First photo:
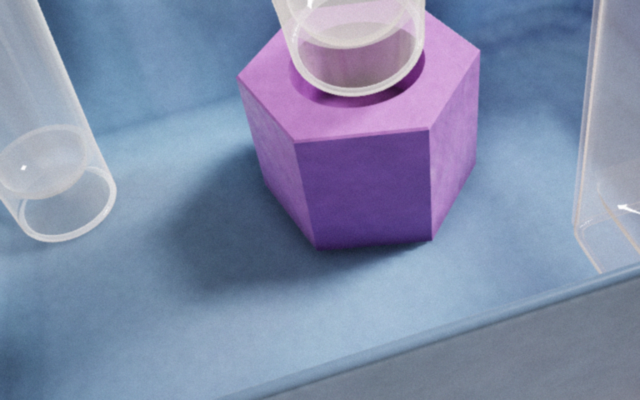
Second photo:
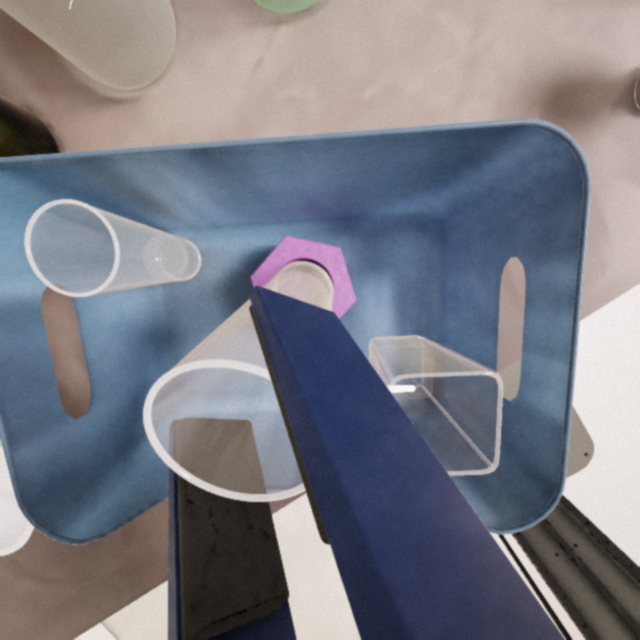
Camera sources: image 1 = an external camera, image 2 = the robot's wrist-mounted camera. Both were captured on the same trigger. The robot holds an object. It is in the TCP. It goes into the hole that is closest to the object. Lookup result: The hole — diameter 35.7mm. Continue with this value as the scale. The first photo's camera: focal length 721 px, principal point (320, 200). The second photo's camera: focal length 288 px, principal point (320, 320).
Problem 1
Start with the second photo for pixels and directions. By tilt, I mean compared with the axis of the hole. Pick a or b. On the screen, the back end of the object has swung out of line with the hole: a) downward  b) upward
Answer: a
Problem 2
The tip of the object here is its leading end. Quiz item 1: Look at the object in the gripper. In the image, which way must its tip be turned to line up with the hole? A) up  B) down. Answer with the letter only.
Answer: B
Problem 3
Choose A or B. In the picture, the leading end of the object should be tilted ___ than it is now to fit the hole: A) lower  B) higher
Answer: A
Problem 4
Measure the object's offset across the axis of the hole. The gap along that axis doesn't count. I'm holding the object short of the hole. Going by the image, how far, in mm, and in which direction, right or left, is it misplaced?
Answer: 0.8 mm, right
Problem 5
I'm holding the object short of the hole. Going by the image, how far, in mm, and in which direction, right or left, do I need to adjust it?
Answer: 0.8 mm, left
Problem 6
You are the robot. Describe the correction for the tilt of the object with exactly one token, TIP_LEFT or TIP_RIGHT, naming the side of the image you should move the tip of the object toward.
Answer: TIP_LEFT
